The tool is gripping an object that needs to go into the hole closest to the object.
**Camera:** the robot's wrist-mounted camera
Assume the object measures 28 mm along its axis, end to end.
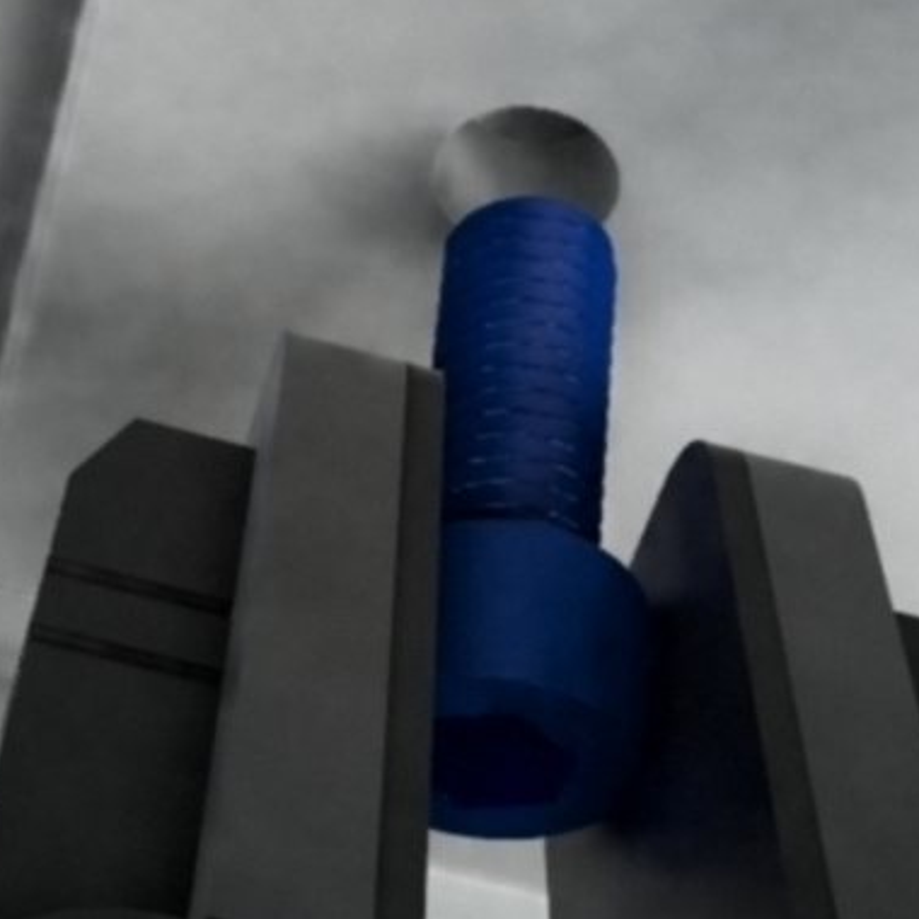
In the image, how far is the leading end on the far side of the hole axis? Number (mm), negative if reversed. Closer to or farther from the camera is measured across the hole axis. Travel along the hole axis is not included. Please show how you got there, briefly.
Leading end at (531, 256), hole at (525, 182)
Gap along the axis ≈ 5.7 mm
Pushed straight in, it lands at (538, 180)
Its miss has a component of 3.5 px closer to the camera
Scale that way ≈ 15.96 px/mm
Offset = 3.5 / 15.96 = 0.2 mm
=> -0.2
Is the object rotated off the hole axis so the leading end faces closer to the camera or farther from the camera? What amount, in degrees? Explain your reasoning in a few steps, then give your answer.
Leading end at (531, 256)
20 mm back along its center line: (501, 602)
If it were straight, that would be at (502, 565)
The difference has a component of 39.9 px farther from the camera
At about 15.98 px/mm, that's 39.9 / 15.98 = 2.5 mm
Its back end leans asin(2.5 / 20) = 7° that way, so its leading end points closer to the camera
=> closer, 7°
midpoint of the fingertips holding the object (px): (500, 676)
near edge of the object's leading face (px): (537, 195)
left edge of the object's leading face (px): (443, 248)
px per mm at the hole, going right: 20.4
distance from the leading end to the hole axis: 0.6 mm
